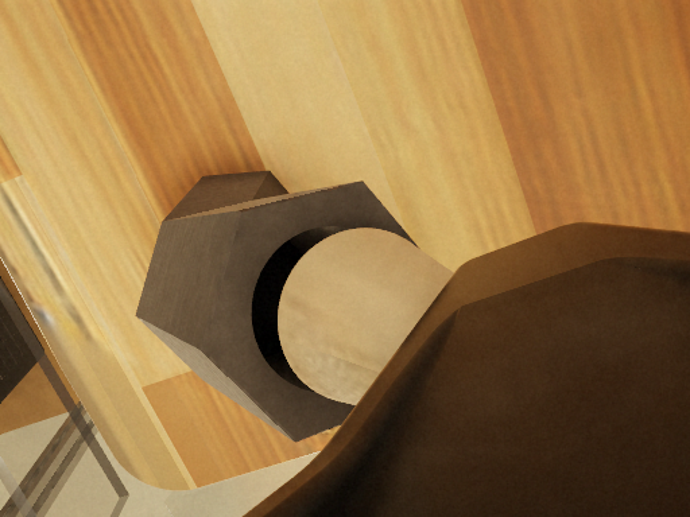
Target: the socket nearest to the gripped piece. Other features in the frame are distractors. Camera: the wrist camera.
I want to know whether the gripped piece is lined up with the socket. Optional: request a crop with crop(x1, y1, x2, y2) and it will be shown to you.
crop(150, 190, 430, 470)
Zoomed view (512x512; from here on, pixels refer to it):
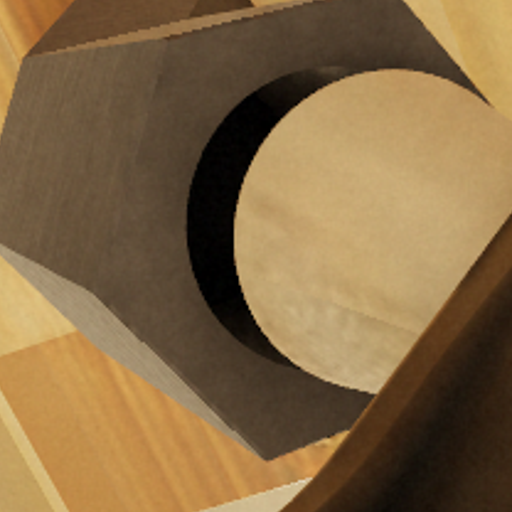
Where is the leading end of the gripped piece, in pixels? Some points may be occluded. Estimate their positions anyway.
(387, 229)
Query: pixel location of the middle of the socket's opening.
(331, 218)
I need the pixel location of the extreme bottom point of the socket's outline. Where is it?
(302, 369)
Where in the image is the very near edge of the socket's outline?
(189, 191)
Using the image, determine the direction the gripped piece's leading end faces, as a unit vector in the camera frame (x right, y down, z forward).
[-0.33, -0.09, 0.94]
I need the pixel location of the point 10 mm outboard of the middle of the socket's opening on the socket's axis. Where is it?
(384, 229)
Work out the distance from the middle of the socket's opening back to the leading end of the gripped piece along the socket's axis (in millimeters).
10
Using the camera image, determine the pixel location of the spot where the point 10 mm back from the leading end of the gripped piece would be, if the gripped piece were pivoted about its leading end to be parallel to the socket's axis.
(450, 241)
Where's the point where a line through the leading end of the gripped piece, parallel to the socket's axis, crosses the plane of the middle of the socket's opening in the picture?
(335, 219)
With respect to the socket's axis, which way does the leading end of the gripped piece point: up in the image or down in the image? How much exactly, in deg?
5 degrees up
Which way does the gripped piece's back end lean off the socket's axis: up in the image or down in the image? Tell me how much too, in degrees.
5 degrees down
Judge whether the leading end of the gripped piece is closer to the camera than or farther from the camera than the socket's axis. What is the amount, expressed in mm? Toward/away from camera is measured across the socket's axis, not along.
0 mm
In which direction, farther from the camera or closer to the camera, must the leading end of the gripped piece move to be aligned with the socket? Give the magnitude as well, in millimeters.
0 mm
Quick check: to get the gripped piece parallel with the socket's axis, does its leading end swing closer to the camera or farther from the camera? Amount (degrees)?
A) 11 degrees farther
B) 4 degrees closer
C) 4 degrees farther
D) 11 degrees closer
B
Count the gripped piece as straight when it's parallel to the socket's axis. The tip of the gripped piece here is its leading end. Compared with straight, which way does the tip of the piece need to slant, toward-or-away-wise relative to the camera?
Toward the camera
